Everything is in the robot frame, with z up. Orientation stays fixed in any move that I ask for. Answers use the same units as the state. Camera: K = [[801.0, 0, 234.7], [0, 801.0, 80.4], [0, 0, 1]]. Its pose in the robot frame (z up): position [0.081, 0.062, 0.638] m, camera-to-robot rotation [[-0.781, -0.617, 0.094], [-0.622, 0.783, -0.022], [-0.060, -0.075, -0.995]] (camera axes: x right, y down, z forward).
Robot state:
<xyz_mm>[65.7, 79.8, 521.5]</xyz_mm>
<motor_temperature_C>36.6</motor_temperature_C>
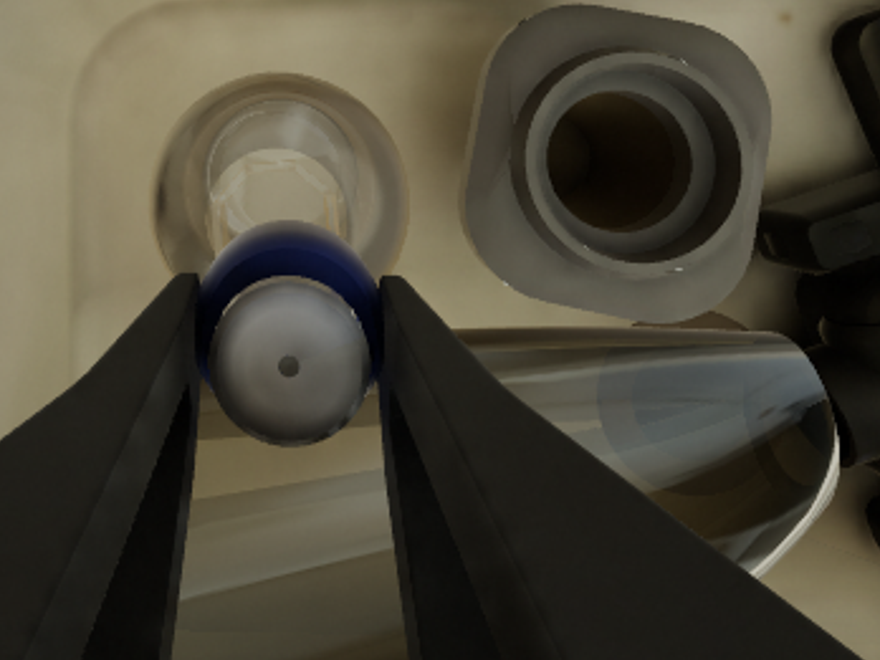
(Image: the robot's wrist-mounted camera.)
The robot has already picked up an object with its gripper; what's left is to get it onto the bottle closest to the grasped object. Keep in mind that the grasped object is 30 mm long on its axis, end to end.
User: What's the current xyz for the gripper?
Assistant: [65.7, 79.8, 521.5]
